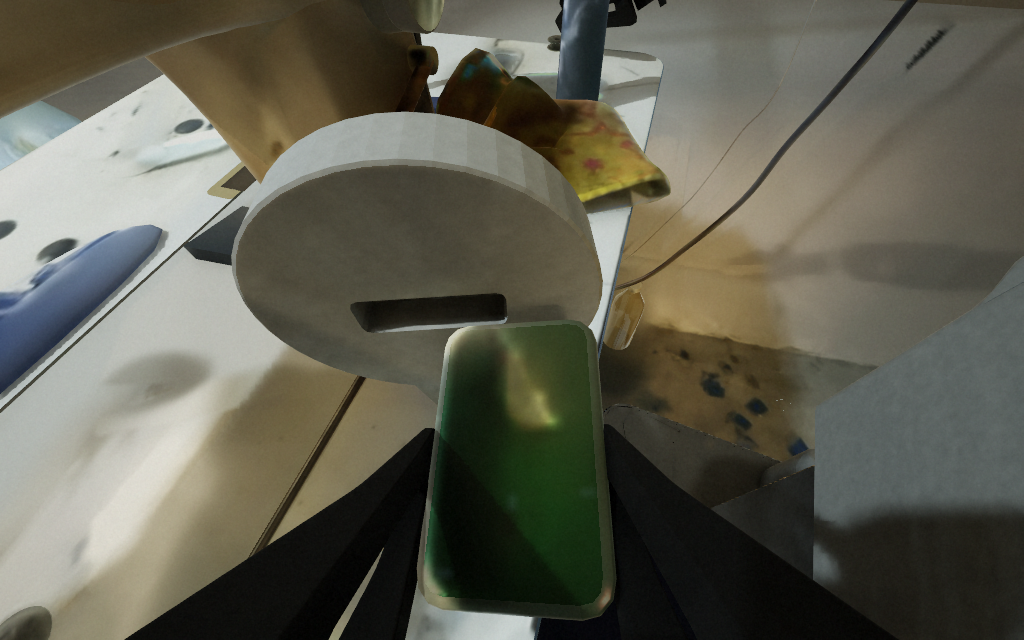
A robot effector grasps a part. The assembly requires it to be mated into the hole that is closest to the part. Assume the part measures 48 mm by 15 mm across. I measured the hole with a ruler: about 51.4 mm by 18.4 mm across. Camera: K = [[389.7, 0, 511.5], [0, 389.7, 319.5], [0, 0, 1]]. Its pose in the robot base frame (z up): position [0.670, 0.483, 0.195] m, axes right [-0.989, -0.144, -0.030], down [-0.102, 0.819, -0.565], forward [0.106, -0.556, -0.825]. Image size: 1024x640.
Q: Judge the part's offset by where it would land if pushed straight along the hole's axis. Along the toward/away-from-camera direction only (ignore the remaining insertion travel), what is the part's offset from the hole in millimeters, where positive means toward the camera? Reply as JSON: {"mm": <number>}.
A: {"mm": 2}

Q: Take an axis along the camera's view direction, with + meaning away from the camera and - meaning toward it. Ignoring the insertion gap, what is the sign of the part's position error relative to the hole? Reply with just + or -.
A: -

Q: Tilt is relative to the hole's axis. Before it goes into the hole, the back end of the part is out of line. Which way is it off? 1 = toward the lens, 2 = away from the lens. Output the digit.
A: 2

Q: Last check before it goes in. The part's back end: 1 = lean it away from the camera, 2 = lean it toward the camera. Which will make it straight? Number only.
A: 2

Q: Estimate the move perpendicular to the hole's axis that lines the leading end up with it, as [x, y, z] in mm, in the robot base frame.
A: [29.3, 6.1, 0.6]

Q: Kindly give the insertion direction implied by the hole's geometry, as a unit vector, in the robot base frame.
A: [0.20, -0.98, 0.00]

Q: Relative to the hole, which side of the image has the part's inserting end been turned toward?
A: Right

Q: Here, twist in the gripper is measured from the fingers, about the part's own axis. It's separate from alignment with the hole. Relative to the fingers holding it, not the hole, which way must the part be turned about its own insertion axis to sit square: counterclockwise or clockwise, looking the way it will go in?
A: Clockwise

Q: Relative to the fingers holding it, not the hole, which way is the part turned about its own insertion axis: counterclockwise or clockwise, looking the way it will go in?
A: Counterclockwise

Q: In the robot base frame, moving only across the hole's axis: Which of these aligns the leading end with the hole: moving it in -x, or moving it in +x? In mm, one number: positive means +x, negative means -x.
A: +29

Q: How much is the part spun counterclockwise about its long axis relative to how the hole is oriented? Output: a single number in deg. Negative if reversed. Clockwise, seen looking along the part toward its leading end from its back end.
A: +10

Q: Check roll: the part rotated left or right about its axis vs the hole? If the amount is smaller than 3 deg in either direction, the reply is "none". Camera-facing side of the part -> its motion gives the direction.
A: left

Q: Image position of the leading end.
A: [521, 330]

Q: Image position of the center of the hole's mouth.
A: [431, 314]

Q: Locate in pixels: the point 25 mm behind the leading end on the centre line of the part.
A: [519, 403]

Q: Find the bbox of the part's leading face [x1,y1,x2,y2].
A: [455, 315, 584, 342]

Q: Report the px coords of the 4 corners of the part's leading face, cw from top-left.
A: [455, 324], [582, 315], [584, 335], [467, 342]

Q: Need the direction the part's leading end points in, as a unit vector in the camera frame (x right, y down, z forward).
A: [0.03, -0.87, 0.49]

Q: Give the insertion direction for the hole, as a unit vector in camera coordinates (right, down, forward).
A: [-0.06, -0.82, 0.57]

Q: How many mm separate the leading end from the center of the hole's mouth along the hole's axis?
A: 9 mm

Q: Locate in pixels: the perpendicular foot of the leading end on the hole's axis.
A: [430, 335]

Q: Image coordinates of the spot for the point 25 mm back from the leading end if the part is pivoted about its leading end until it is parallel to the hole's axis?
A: [527, 401]

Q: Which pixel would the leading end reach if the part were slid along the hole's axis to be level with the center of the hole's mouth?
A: [519, 309]
